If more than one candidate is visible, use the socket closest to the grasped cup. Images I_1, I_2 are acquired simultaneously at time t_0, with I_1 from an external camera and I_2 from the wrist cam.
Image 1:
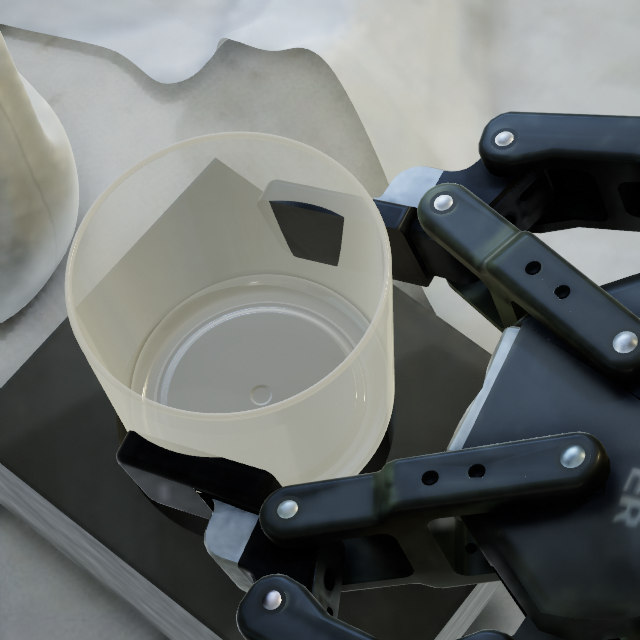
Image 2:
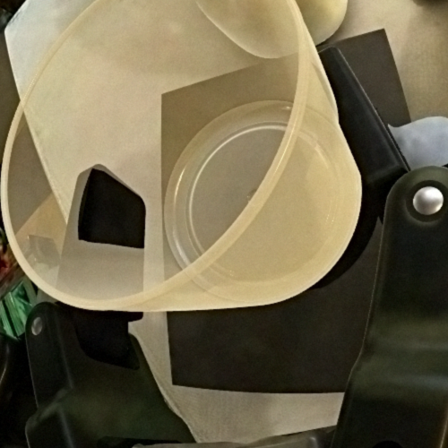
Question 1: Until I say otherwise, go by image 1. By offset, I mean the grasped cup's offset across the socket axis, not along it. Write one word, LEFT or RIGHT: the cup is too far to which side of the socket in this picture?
RIGHT
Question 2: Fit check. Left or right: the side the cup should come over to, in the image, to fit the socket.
Left
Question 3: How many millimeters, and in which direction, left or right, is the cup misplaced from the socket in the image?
1.6 mm, right
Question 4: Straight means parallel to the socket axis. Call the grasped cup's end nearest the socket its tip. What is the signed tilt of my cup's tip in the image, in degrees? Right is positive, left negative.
5°
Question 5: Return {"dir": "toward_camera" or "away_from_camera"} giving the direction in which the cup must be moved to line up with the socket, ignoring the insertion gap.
{"dir": "away_from_camera"}
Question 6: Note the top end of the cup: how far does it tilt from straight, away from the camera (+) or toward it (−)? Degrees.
4°
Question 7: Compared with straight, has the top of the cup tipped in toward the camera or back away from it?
It has tipped 4 degrees back away from the camera.
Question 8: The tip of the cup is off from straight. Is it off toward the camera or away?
toward
